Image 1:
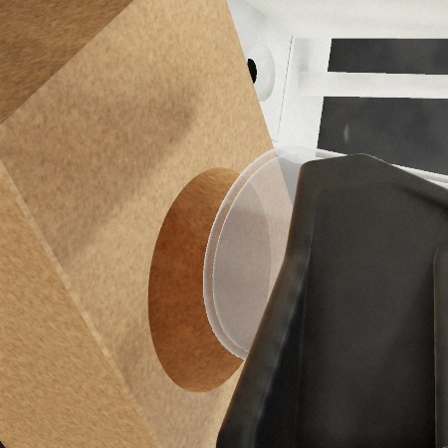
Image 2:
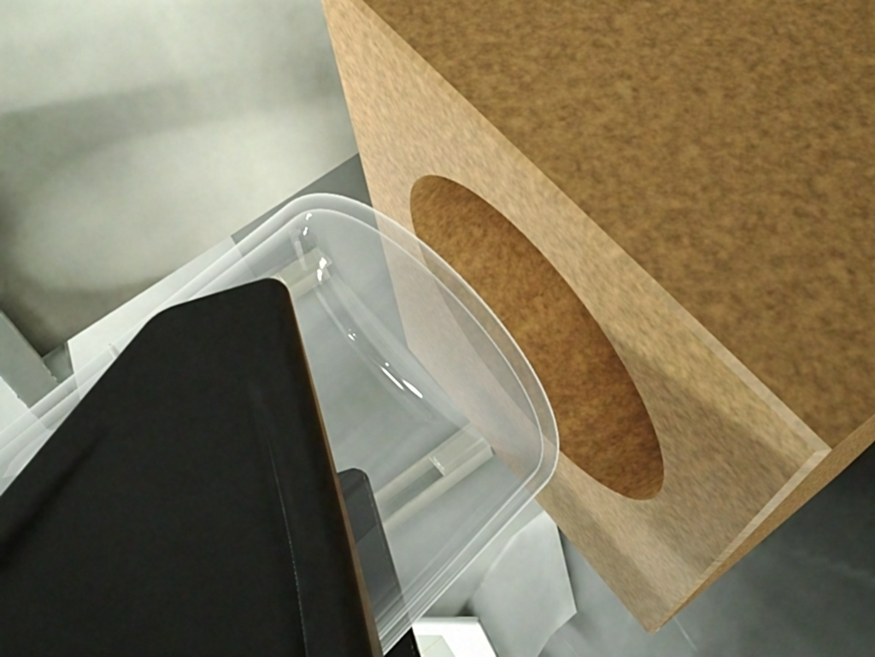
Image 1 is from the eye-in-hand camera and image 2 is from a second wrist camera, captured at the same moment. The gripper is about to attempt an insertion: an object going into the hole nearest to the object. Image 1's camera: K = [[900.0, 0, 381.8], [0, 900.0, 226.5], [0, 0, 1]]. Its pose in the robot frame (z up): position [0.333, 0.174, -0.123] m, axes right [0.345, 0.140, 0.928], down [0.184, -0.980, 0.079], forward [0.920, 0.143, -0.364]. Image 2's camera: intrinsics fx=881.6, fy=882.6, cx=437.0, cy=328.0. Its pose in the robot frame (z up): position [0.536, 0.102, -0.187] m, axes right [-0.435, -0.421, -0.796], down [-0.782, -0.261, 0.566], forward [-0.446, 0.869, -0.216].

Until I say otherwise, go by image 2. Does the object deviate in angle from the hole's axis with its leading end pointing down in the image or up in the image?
up
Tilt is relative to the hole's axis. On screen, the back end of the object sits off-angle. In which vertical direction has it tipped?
Down
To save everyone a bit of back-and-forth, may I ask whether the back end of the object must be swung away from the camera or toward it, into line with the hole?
Away
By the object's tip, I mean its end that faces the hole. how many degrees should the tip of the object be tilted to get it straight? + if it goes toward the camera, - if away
+5.8°
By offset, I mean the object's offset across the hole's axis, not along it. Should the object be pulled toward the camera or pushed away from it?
pulled
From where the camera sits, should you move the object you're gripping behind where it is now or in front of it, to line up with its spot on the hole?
In front
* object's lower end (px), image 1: (264, 249)
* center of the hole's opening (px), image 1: (216, 279)
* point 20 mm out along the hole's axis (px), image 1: (308, 290)
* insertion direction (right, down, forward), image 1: [-0.93, -0.08, 0.36]
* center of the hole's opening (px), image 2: (525, 342)
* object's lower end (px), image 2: (431, 330)
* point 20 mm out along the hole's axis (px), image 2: (382, 446)
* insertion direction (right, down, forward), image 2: [0.80, -0.57, 0.22]
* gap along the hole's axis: 7 mm
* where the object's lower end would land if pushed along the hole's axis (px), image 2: (479, 296)
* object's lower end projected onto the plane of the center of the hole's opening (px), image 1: (233, 246)
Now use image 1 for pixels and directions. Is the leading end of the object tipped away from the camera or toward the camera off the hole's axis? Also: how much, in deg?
away, 4.1°
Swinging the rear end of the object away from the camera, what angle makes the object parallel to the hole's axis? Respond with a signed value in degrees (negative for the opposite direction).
4.1
